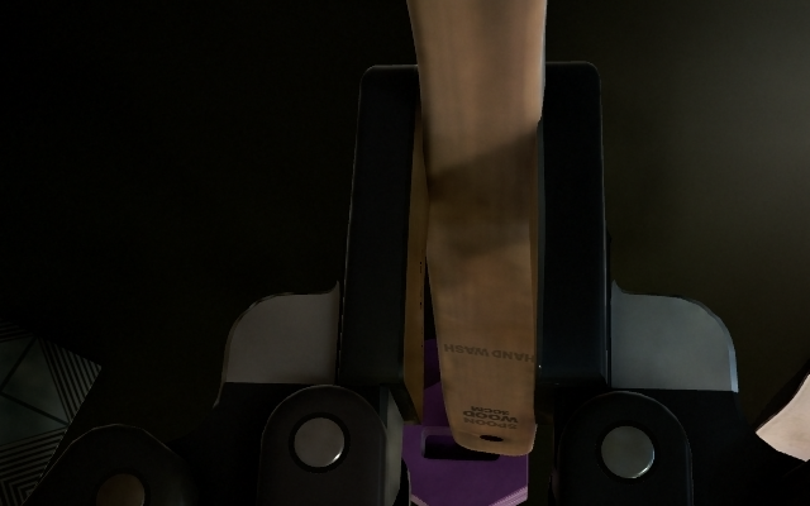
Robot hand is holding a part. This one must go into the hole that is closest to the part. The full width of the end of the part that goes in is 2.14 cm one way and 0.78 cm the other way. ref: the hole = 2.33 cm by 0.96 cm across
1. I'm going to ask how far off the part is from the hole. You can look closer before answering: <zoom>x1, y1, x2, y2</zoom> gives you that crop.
<zoom>380, 246, 640, 506</zoom>
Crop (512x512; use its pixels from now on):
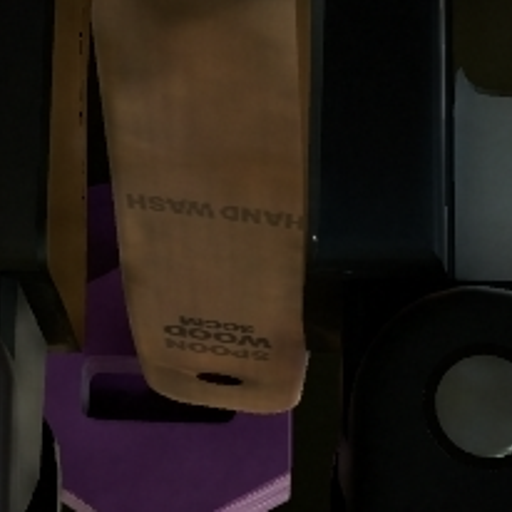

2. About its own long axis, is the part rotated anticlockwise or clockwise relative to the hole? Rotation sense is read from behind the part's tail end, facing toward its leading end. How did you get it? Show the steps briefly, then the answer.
Across its leading end, its midline runs from (181, 378) to (268, 390)
Matched to the hole, that would run from (181, 382) to (268, 385)
So it's rolled about 6° clockwise
Answer: clockwise

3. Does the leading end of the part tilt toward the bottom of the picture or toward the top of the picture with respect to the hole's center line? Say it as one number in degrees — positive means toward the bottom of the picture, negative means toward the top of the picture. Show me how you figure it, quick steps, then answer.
Leading end at (225, 384)
50 mm back along its center line: (220, 294)
If it were straight, that would be at (215, 297)
The difference has a component of 3.2 px toward the top of the picture
At about 8.47 px/mm, that's 3.2 / 8.47 = 0.4 mm
Its tail end leans asin(0.4 / 50) = 0° that way
Answer: 0

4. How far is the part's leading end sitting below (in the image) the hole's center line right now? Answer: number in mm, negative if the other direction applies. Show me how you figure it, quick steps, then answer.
Leading end at (225, 384), hole at (158, 389)
Gap along the axis ≈ 14.9 mm
Pushed straight in, it lands at (227, 404)
Its miss has a component of 16.3 px toward the bottom of the picture
Scale that way ≈ 6.73 px/mm
Offset = 16.3 / 6.73 = 2.4 mm
Answer: 2.4

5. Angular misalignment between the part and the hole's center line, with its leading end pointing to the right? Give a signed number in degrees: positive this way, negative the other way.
-1

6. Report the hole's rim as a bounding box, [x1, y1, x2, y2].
[80, 355, 236, 423]

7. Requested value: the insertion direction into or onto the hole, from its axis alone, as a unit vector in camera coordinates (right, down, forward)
[0.11, 0.39, 0.92]

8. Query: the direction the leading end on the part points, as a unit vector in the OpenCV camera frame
[0.10, 0.39, 0.91]

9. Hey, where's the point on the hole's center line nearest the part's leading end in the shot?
(152, 368)
